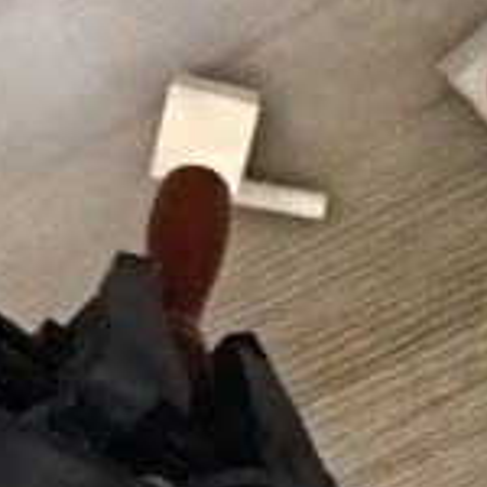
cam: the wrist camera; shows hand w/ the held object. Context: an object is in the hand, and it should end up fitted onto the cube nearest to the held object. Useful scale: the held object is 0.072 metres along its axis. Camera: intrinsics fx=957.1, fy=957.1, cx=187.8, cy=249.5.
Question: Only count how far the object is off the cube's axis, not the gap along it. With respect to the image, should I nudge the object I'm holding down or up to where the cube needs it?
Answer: down
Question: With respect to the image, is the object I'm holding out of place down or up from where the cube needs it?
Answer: up
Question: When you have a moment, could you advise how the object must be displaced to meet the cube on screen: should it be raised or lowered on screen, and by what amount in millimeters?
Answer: Lowered, 4.2 mm
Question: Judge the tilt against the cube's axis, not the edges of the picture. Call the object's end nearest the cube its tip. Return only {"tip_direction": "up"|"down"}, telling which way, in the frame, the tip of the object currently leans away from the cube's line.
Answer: {"tip_direction": "up"}
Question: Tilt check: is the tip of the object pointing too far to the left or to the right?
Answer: right
